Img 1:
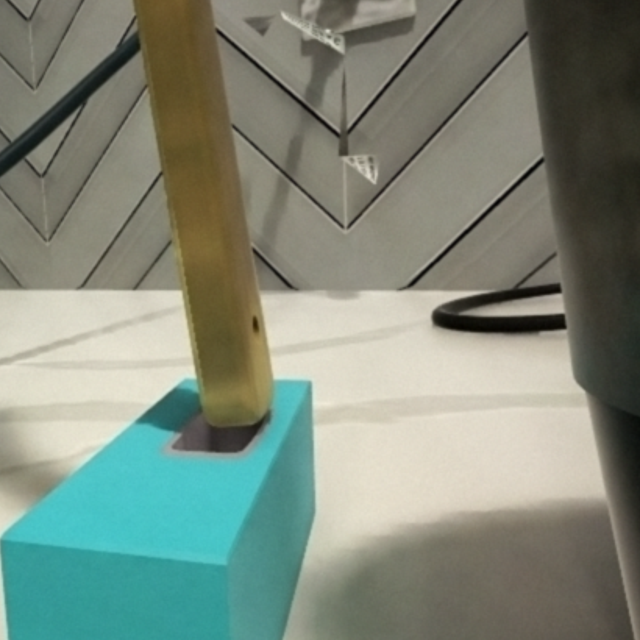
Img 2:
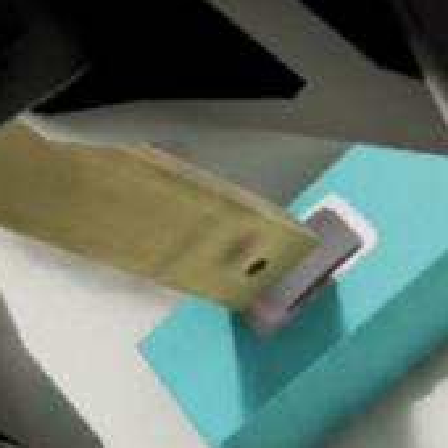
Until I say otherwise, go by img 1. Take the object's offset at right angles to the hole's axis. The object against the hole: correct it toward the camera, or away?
toward the camera

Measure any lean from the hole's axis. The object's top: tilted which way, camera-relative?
Away from the camera.

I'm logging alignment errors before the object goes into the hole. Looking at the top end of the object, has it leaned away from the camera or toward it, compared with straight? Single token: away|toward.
away

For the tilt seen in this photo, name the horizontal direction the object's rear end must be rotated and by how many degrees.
Right, 6.2°

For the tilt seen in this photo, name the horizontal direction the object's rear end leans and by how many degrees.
Left, 6.2°

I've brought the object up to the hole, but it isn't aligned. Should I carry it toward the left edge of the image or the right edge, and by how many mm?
The left edge, 4 mm

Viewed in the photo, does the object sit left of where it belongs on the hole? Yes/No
No

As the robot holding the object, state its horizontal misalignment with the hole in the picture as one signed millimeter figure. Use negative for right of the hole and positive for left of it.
-4 mm
